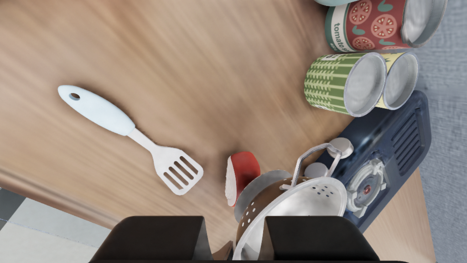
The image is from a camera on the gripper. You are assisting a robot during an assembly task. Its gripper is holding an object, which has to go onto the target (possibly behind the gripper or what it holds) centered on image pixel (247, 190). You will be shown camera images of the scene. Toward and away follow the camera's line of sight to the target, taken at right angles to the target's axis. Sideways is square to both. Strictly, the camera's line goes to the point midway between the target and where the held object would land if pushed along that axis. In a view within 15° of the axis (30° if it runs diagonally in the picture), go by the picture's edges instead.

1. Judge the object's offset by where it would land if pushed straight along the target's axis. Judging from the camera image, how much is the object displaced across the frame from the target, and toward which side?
6.6 mm toward the right

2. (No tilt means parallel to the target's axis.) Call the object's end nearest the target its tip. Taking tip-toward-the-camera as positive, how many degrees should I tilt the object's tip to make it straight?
-6 degrees

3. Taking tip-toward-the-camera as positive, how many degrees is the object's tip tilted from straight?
6 degrees

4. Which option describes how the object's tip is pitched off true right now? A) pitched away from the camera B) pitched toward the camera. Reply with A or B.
B

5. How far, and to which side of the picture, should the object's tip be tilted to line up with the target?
4° to the left

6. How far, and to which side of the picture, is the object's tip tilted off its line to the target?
4° to the right
